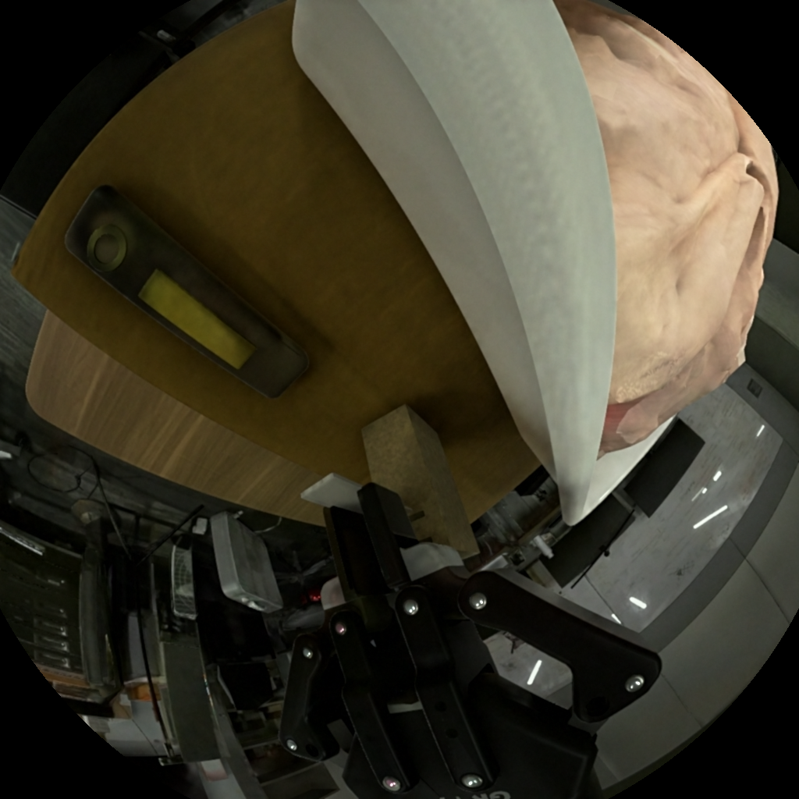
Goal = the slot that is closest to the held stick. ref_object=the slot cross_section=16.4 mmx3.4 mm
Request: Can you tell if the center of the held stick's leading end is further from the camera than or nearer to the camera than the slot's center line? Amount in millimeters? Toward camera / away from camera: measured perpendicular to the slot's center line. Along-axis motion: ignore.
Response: Further, 2.8 mm
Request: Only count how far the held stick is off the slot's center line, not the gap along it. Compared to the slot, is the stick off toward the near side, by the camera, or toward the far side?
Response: Toward the far side, 2.8 mm.
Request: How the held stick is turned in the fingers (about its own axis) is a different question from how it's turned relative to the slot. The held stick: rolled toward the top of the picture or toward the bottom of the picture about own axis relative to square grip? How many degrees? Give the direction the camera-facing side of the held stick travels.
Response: Up, 1°
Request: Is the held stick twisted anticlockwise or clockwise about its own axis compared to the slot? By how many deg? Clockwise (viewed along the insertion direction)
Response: Anticlockwise, 7°
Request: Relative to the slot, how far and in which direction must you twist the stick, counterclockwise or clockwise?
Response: Twist it 7° clockwise.
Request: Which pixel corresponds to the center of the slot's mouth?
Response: (408, 519)
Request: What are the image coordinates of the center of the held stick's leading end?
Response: (402, 515)
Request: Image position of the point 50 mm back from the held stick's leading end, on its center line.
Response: (328, 489)
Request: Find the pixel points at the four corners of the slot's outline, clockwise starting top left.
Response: (393, 522), (423, 509), (425, 516), (394, 528)
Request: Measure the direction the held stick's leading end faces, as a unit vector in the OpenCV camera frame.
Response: [0.50, 0.46, 0.73]
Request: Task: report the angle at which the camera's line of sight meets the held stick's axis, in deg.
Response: 31°
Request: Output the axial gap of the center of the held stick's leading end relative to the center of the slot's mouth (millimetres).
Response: 2.3 mm
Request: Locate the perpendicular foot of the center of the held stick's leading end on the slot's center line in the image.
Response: (406, 518)
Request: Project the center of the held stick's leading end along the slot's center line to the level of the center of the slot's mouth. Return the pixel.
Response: (404, 516)
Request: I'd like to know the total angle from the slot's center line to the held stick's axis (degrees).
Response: 0°
